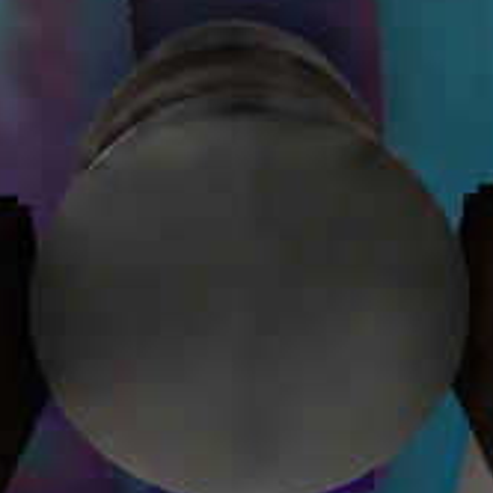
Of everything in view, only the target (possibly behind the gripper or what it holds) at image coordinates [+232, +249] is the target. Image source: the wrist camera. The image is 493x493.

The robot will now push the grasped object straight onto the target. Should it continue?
Not yet. Tilt the grasped object's rear end 4° away from the camera, pivoting on its leading end. Move the grasped object 2.2 mm left and 2.2 mm toward the camera. Then slide it straight on.

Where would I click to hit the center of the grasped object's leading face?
(249, 281)

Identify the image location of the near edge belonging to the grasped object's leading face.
(249, 87)

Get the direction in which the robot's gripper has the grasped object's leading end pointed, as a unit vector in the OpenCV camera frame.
[0.05, -0.31, 0.95]

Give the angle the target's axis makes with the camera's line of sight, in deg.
25°

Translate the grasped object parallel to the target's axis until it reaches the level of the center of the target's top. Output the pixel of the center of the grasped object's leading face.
(248, 265)
